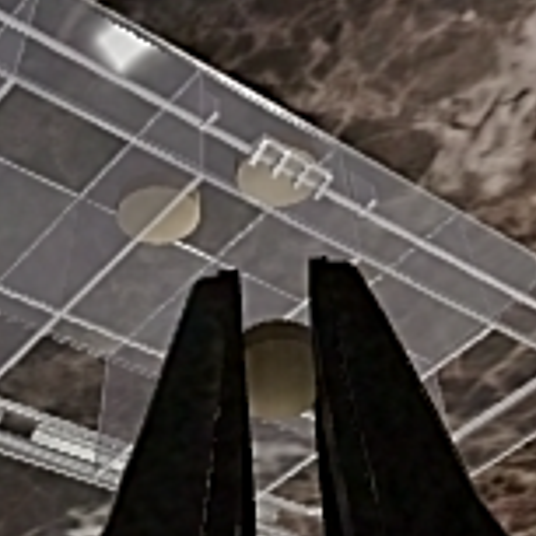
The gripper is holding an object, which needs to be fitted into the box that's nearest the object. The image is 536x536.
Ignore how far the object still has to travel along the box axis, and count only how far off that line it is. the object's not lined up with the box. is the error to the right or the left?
to the right
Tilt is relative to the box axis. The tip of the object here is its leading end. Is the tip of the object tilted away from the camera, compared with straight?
Yes
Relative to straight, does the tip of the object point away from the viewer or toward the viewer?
away
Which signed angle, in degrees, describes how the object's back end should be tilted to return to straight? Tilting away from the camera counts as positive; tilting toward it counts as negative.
+12°
